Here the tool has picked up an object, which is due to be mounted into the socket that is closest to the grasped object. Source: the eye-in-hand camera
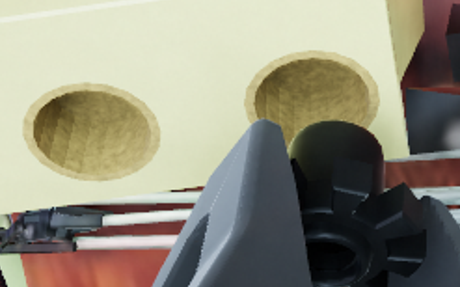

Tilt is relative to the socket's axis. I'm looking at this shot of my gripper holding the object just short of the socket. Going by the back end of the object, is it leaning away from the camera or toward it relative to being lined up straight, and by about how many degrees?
Away from the camera, 3.2°
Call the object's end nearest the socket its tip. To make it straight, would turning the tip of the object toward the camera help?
No
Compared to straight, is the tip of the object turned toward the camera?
Yes
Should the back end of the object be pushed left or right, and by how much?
Right, 6.9°
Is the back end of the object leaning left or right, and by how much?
Left, 6.9°
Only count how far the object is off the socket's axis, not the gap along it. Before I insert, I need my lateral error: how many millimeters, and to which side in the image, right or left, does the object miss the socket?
3.4 mm, right
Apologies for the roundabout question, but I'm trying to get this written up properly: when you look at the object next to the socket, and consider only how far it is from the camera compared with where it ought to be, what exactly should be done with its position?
Move it farther from the camera
